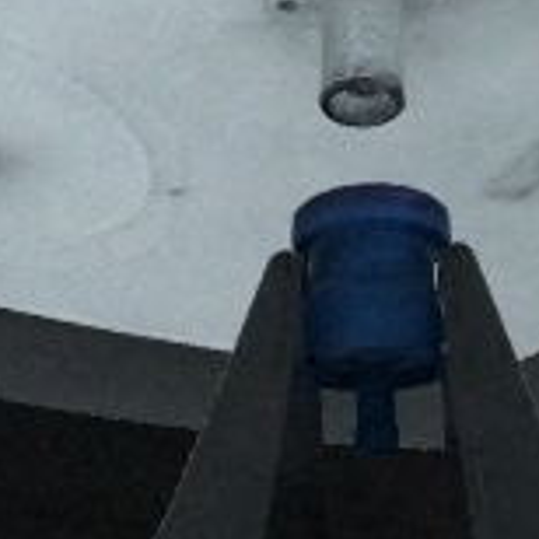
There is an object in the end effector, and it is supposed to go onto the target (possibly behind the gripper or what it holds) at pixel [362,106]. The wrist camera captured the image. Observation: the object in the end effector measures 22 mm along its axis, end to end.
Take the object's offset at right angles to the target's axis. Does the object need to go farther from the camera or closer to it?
Closer to the camera, by 2 mm.
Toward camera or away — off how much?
2 mm away from the camera.
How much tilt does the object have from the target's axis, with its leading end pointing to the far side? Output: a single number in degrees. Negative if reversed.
0.1
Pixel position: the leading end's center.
(370, 217)
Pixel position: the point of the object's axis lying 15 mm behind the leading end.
(375, 375)
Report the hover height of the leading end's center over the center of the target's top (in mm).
11
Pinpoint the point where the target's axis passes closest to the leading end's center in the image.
(362, 209)
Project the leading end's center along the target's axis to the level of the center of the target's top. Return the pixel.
(370, 115)
